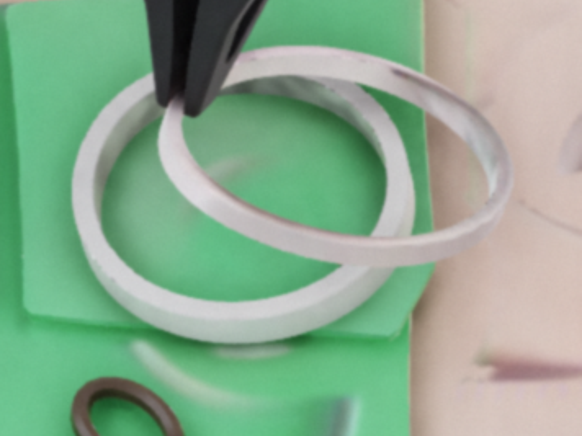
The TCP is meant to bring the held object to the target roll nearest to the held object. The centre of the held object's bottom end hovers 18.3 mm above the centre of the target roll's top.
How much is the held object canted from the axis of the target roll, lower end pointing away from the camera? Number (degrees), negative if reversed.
-14

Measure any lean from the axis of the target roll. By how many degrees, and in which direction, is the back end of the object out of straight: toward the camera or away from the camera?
14°, away from the camera

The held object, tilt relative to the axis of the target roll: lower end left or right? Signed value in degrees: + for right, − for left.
-15

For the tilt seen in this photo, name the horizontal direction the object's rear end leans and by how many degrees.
Right, 15°

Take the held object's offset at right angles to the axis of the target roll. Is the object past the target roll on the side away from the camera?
No

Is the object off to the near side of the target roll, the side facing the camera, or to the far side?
near

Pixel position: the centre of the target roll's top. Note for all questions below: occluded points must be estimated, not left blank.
[237, 180]

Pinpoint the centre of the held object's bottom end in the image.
[331, 166]

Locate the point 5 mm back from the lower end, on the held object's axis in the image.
[336, 150]

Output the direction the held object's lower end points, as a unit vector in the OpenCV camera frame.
[-0.15, 0.80, 0.58]

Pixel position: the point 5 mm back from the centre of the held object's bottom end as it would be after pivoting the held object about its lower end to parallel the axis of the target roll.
[331, 153]

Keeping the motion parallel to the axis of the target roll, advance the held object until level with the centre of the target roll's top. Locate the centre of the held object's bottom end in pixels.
[335, 213]

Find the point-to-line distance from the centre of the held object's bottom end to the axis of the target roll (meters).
0.027
